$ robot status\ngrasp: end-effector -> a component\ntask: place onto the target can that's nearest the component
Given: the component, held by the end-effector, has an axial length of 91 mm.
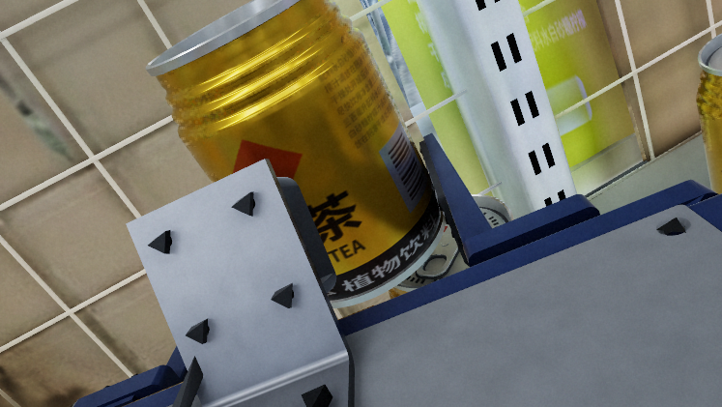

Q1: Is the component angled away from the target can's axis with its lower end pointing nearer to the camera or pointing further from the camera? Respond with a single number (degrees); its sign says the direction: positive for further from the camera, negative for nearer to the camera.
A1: 2

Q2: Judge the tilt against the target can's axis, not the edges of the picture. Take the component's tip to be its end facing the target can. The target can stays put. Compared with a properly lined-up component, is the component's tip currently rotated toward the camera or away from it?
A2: The tip is rotated 2° away from the camera.

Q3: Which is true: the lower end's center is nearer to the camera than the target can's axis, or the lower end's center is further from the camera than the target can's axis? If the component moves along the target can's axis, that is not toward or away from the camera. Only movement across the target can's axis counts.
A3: Nearer

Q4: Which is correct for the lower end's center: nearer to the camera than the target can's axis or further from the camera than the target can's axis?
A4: Nearer

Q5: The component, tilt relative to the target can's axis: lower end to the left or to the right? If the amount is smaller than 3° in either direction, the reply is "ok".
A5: ok
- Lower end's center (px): [365, 243]
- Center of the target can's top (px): [442, 236]
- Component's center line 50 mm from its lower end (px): [300, 132]
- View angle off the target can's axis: 57°

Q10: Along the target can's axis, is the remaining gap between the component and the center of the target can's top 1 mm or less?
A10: No
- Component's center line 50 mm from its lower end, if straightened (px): [301, 130]
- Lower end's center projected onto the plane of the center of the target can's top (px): [385, 280]
